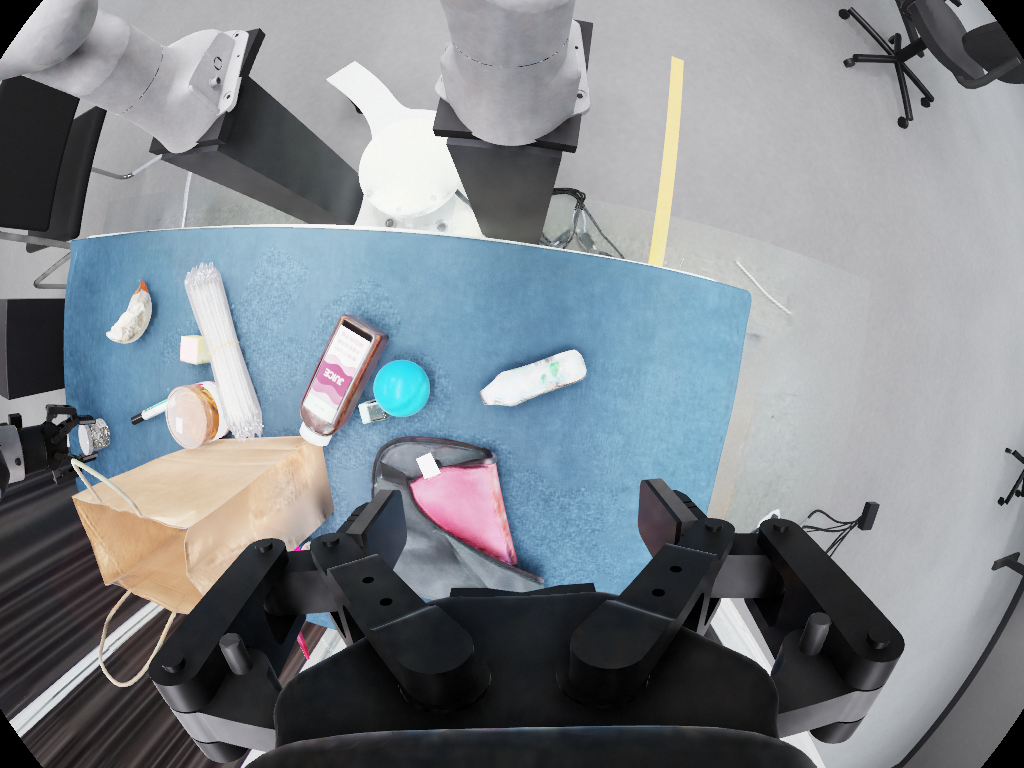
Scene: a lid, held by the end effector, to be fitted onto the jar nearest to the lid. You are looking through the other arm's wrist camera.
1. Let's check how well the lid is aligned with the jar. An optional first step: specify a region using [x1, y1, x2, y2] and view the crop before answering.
[40, 380, 140, 480]
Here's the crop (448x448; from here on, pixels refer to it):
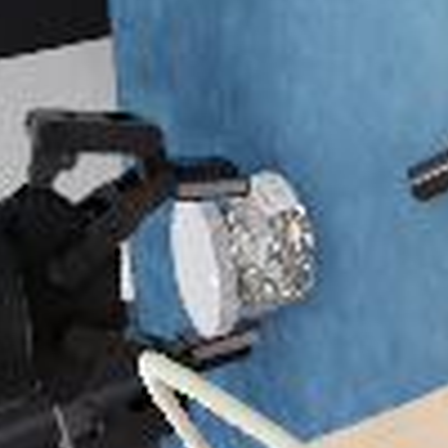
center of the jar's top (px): (224, 255)
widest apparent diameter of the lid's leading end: 144 px
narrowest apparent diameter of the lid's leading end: 42 px
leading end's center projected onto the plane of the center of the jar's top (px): (227, 257)
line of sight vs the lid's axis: 70 degrees
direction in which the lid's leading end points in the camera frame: [0.18, -0.08, 0.98]
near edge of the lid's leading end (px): (232, 254)
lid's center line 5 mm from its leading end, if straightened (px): (203, 265)

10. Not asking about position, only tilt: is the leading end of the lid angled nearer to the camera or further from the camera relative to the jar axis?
nearer

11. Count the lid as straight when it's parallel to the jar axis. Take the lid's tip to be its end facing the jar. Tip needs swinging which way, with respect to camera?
Away from the camera.
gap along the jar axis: 9 mm

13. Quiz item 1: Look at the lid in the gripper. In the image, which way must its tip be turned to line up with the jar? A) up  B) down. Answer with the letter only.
A

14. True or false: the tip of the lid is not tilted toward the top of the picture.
True

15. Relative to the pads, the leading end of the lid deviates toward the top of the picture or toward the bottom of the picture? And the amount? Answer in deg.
Unclear from this view: somewhere between 39 degrees up and 9 degrees down. I'd look again from closer, or from another side.

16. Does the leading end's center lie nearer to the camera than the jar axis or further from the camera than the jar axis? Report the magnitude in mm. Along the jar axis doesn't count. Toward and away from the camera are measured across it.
Can't tell exactly from this view: somewhere between 17 mm nearer and 1 mm further. A closer look or another angle would help.
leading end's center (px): (212, 262)
